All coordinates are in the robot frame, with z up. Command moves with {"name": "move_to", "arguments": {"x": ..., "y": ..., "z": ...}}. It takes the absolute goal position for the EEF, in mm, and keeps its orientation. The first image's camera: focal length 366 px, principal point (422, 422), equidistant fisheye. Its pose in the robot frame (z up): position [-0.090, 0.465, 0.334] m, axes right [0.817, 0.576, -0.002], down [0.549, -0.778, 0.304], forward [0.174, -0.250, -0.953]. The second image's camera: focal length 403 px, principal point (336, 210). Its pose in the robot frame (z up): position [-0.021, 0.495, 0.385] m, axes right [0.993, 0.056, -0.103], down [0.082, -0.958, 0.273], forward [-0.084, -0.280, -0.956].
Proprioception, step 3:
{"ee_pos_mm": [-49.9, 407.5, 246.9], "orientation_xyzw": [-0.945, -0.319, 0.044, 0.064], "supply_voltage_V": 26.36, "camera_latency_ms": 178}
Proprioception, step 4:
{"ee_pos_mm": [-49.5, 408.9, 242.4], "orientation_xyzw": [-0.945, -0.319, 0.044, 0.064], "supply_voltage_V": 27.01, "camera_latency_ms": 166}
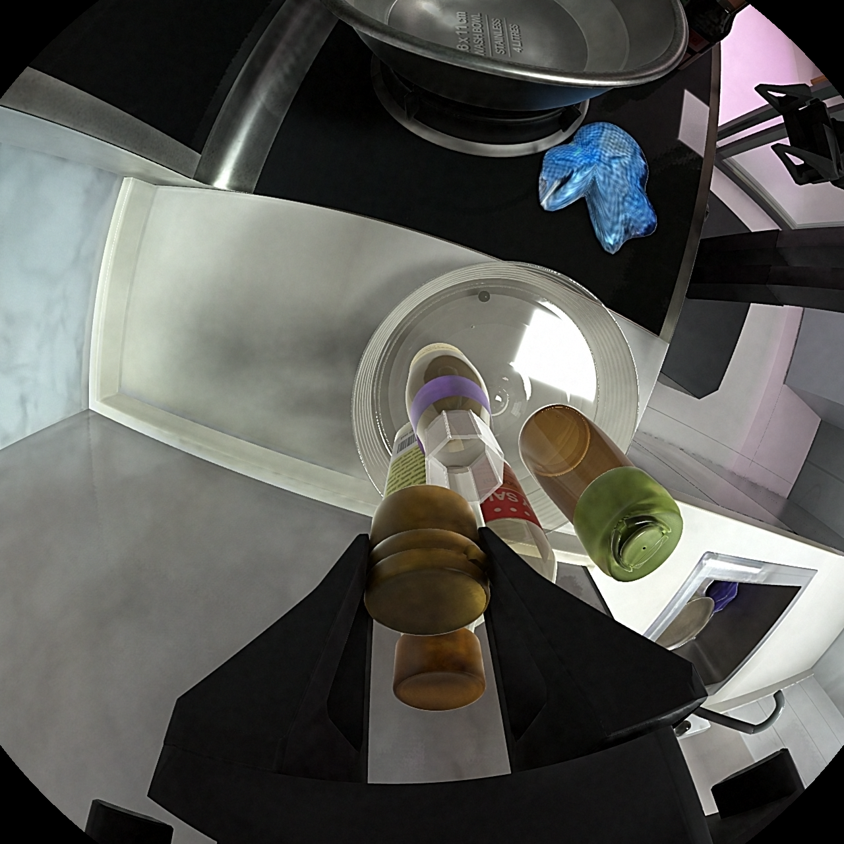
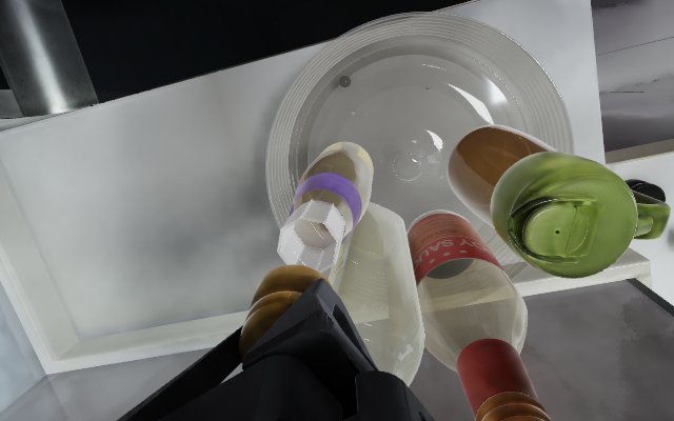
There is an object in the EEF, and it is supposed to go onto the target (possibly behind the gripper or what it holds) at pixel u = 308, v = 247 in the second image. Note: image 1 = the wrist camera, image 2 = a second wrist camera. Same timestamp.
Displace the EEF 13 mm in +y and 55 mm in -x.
{"name": "move_to", "arguments": {"x": -104.5, "y": 421.9, "z": 242.4}}

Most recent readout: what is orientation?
[-0.945, -0.319, 0.044, 0.064]
